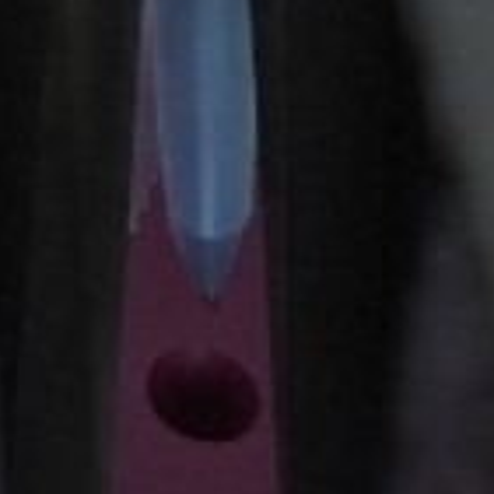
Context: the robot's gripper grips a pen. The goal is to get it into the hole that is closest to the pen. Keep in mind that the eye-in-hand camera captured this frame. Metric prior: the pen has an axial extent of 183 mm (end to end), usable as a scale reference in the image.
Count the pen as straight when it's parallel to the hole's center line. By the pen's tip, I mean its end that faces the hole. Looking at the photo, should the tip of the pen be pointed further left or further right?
It should be pointed further left.

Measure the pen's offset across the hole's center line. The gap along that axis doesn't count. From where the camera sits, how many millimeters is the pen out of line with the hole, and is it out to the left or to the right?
1.3 mm, to the left

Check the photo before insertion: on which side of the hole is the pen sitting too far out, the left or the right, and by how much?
The left, 1.3 mm

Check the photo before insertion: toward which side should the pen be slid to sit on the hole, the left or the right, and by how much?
The right, 1.3 mm
